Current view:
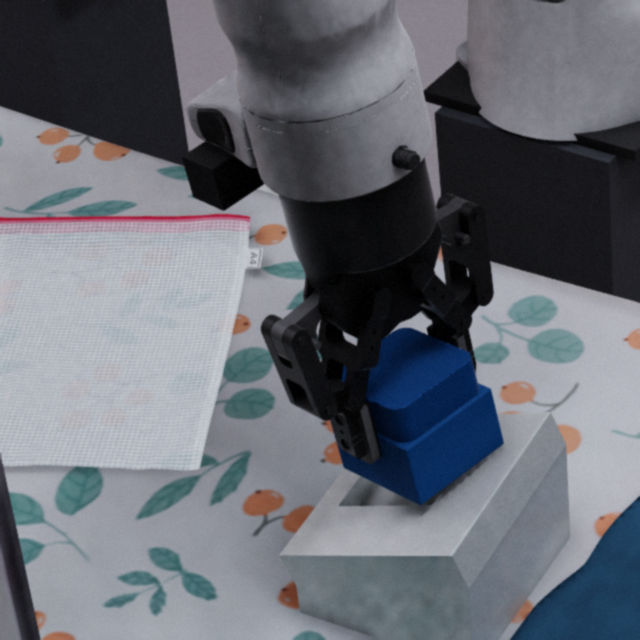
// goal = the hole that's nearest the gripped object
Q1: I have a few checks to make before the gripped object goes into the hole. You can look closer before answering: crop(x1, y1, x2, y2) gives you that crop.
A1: crop(280, 250, 610, 580)
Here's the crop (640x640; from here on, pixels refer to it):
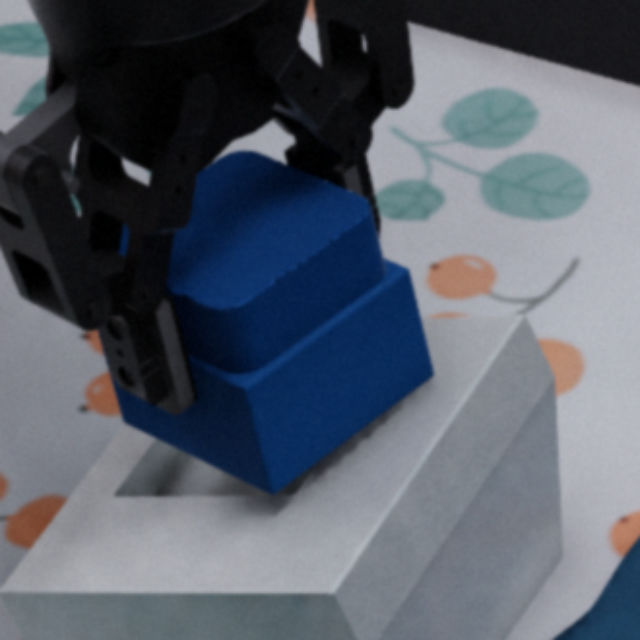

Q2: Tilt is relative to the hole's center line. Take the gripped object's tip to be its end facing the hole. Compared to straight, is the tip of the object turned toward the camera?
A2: No

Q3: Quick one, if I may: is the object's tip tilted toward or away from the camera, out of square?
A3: Away

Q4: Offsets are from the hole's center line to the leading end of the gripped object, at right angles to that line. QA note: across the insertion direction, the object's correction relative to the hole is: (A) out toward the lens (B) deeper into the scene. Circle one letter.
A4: B

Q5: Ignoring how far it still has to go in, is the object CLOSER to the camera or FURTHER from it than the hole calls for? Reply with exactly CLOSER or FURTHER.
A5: CLOSER

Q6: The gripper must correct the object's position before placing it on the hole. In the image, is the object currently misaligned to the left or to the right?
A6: To the right

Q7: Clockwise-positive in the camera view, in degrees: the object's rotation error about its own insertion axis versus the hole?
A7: 18.0°

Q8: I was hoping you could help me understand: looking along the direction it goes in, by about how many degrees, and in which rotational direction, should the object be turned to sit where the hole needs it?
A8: 18.0° counterclockwise

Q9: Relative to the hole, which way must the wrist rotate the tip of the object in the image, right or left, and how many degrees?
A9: Right, 10.2 degrees

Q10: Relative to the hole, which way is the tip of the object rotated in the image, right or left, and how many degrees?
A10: Left, 10.2 degrees

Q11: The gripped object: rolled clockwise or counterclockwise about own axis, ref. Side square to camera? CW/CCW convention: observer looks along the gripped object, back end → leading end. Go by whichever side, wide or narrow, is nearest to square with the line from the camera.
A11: counterclockwise
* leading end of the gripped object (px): (278, 400)
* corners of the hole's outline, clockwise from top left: (219, 353), (400, 346), (295, 494), (112, 497)
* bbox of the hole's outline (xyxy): [112, 346, 400, 497]
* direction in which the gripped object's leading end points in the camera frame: [0.23, 0.82, 0.52]
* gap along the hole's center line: 9.1 mm
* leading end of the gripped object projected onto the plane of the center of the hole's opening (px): (291, 425)
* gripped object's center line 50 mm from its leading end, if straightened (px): (205, 257)
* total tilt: 11.9°
